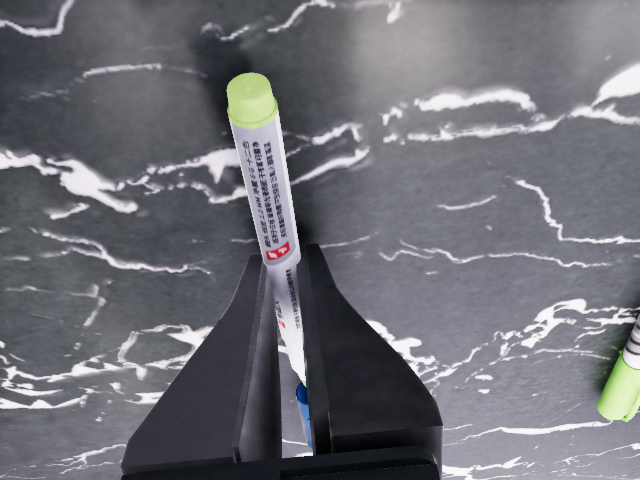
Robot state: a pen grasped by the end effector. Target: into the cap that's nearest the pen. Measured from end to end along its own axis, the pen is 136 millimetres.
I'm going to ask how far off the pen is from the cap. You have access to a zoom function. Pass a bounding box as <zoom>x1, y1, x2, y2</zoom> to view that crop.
<zoom>250, 330, 370, 450</zoom>
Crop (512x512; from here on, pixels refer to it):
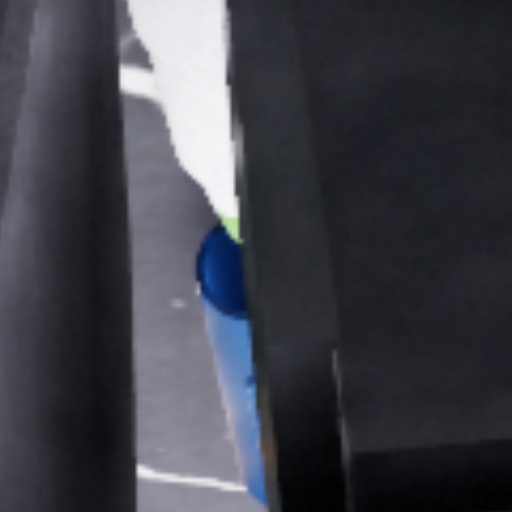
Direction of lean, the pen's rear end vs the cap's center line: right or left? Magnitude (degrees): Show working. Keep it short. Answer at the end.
Leading end at [244, 237]
30 mm back along its center line: [208, 56]
If it were straight, that would be at [201, 49]
The difference has a component of 5.4 px right
At about 13.36 px/mm, that's 5.4 / 13.36 = 0.4 mm
Its rear end leans asin(0.4 / 30) = 1° that way, so its leading end points left
Final answer: 1° right
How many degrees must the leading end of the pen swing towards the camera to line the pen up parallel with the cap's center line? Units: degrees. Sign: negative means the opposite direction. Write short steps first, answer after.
Leading end at [244, 237]
30 mm back along its center line: [208, 56]
If it were straight, that would be at [201, 49]
The difference has a component of 9.4 px closer to the camera
At about 11.43 px/mm, that's 9.4 / 11.43 = 0.8 mm
Its rear end leans asin(0.8 / 30) = 2° that way, so its leading end points farther from the camera
Final answer: 2
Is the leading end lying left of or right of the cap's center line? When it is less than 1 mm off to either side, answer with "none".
none
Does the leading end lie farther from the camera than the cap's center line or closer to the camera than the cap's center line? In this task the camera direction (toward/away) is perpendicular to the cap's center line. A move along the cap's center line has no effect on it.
closer
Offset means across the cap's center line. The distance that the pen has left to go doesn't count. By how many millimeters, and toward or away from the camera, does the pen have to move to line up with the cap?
2.5 mm away from the camera.
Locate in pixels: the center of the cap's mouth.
[257, 263]
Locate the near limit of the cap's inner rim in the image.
[268, 312]
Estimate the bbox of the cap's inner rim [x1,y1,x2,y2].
[203, 215, 311, 313]
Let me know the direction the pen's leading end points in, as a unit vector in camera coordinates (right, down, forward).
[0.08, 0.61, 0.79]
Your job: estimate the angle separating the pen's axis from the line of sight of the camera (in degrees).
27
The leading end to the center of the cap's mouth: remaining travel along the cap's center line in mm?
9.7 mm
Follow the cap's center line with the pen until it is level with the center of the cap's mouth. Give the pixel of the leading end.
[256, 291]
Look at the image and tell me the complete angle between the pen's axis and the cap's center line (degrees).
2
